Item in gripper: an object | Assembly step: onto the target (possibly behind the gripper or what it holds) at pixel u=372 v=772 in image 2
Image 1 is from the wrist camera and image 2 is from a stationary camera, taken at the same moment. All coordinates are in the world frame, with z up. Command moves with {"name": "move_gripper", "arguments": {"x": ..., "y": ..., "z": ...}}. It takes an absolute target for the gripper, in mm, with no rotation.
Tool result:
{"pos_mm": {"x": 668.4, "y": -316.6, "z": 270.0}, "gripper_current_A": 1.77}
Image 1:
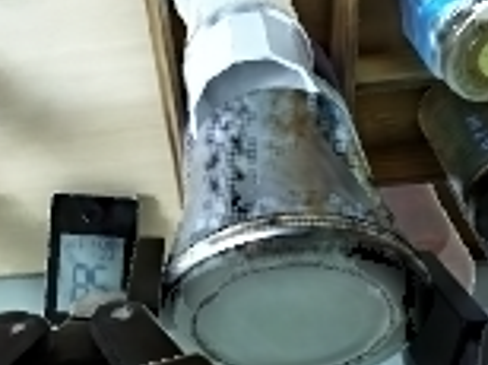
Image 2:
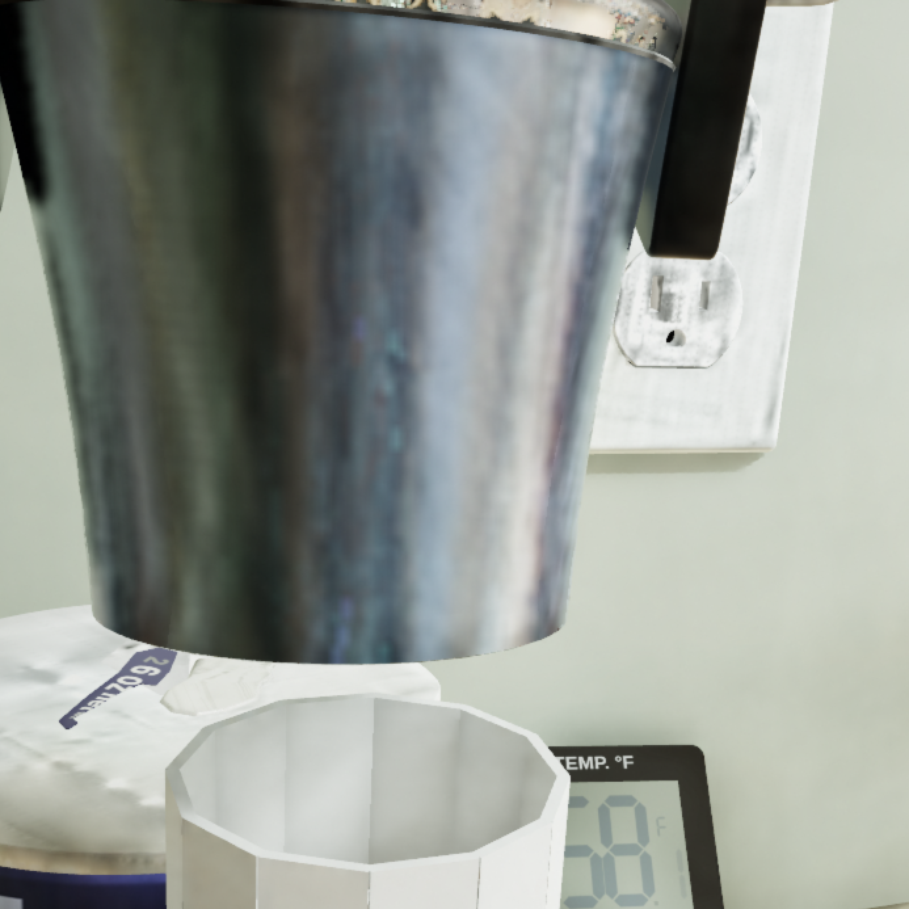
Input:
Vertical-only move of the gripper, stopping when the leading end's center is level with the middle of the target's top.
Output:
{"name": "move_gripper", "arguments": {"x": 668.4, "y": -316.6, "z": 252.5}}
